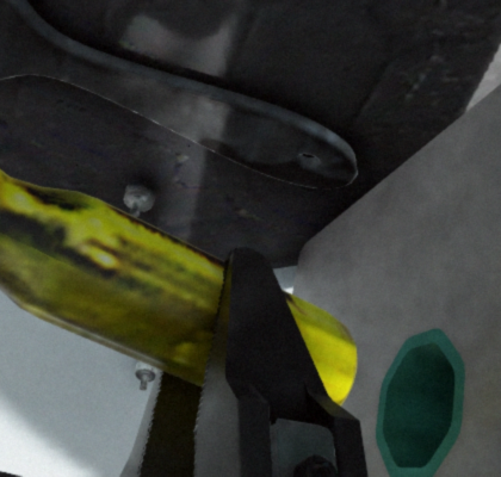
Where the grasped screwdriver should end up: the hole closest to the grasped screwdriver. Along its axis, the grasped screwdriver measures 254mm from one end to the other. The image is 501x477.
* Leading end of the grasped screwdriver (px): x=333, y=379
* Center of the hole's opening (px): x=416, y=404
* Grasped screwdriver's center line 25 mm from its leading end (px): x=226, y=329
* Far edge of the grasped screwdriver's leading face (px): x=312, y=372
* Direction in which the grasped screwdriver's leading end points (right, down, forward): [0.86, 0.44, 0.26]
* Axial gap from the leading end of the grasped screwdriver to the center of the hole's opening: 20.5 mm
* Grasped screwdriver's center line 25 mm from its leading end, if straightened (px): x=215, y=345
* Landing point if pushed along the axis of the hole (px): x=424, y=406
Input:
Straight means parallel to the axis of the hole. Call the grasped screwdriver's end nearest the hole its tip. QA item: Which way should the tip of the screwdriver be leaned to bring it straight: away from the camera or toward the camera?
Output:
The tip should be leaned 8° toward the camera.
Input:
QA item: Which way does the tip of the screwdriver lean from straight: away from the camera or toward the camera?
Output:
The tip leans 8° away from the camera.
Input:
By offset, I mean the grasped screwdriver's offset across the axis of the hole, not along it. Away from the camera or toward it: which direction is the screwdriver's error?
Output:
Toward the camera.
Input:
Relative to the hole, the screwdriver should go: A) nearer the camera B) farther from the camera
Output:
B
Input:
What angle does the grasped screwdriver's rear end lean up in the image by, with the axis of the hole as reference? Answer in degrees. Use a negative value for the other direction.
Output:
8
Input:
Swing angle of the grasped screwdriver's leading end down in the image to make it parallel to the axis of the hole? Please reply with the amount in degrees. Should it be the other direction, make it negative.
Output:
-8
